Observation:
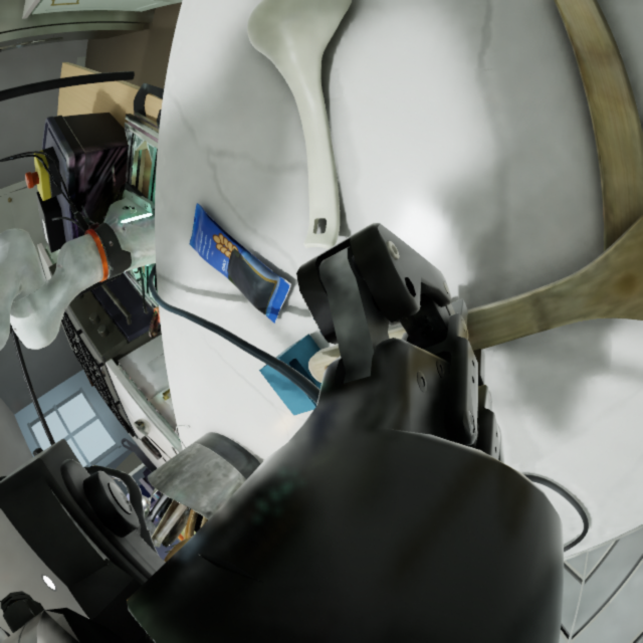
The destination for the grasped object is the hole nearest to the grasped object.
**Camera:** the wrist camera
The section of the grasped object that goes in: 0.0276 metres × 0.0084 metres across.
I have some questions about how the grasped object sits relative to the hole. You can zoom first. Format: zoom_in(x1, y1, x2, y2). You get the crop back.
zoom_in(260, 320, 370, 430)
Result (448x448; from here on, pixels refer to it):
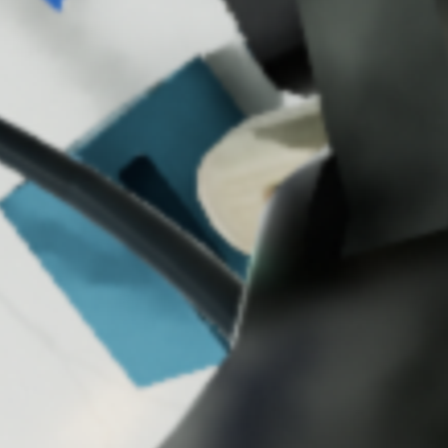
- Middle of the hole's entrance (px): (173, 220)
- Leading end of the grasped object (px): (216, 204)
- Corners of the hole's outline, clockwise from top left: (114, 175), (144, 150), (230, 264), (202, 291)
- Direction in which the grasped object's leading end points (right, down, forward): [-0.71, 0.25, 0.66]
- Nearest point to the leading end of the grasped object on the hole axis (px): (215, 199)
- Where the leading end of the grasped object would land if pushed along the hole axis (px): (173, 225)
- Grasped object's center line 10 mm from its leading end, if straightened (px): (247, 188)
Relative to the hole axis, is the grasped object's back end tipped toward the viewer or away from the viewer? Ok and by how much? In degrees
5 deg away
